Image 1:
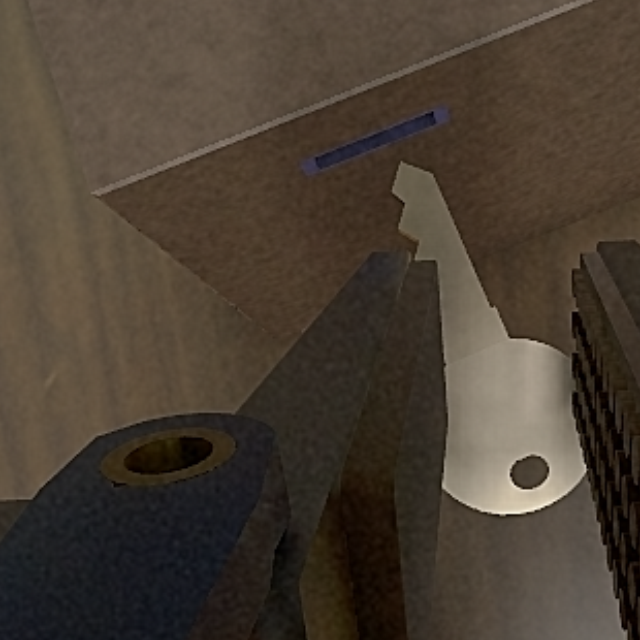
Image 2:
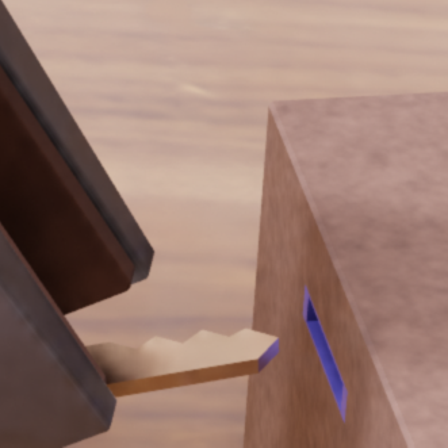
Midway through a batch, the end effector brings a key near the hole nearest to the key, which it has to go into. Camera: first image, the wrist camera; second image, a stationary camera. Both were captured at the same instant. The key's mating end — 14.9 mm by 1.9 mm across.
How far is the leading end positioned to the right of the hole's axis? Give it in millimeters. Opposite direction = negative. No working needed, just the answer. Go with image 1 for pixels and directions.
2.2

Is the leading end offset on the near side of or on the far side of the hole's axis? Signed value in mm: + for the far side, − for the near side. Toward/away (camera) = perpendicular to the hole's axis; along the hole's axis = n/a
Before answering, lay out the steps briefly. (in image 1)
Image 1: leading end at (402, 163), hole at (375, 141)
Image 2: leading end at (279, 345), hole at (324, 352)
Let g be the gap along the axis, d the offset away from image 1's camera, and s the offset to the right in image 1
s ≈ 2.2 mm
In image 1 it looks 3.6 mm out along the axis: 0.88 g + 0.47 d = 3.6
In image 2 it looks -1.0 mm across the axis (down is positive): 0.81 d + 0.59 s = -1.0
Solving: g = 5.6 mm, d = -2.8 mm
Final answer: -2.8

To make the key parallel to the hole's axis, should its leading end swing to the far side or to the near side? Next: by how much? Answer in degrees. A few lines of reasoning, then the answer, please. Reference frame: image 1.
If it were straight, the key would be seen about 64° from end-on
It's seen about 69° from end-on
Its tail end leans 69 - 64 = 5° to the far side, so its leading end points to the near side
Final answer: 5 degrees to the far side
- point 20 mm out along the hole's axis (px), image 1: (429, 281)
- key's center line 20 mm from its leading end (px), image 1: (463, 312)
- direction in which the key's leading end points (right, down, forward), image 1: [-0.37, -0.93, 0.06]
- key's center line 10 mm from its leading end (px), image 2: (186, 359)
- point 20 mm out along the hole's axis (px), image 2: (141, 364)
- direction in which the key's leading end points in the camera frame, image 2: [0.98, -0.13, 0.12]
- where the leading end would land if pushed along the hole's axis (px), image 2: (330, 342)
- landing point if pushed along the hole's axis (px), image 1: (387, 124)
